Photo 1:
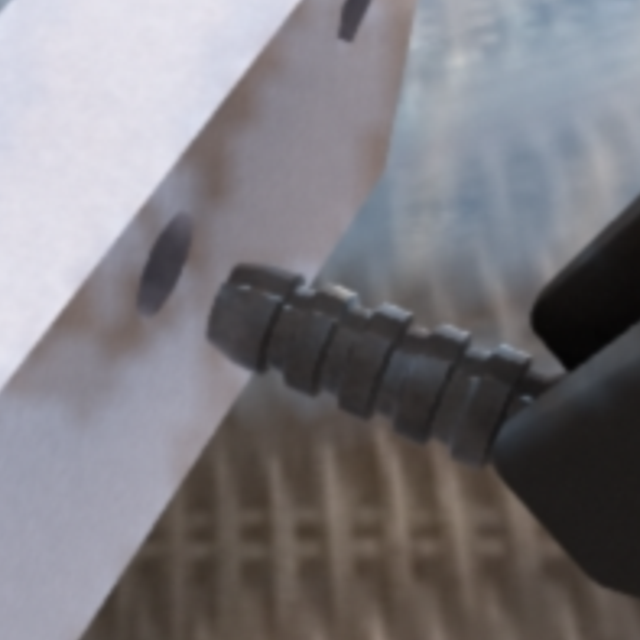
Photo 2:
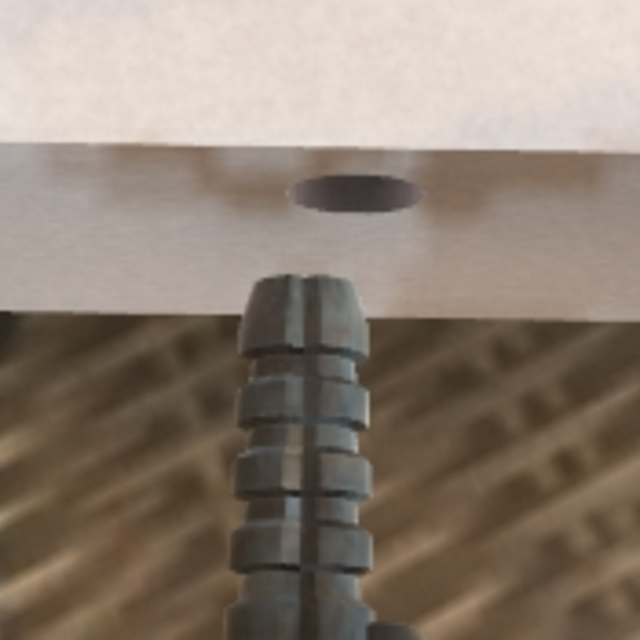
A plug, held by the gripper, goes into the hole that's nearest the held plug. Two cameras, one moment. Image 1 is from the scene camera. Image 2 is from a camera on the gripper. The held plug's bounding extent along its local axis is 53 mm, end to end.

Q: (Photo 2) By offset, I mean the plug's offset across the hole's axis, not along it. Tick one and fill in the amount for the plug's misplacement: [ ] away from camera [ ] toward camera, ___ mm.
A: Toward camera, 2.9 mm
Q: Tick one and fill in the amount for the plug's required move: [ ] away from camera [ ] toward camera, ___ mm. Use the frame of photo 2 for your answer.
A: Away from camera, 2.9 mm
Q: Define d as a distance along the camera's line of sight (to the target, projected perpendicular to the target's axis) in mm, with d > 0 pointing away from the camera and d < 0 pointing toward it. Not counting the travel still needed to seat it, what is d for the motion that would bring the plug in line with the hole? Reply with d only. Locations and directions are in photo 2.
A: 2.9
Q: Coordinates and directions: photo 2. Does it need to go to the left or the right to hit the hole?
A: right
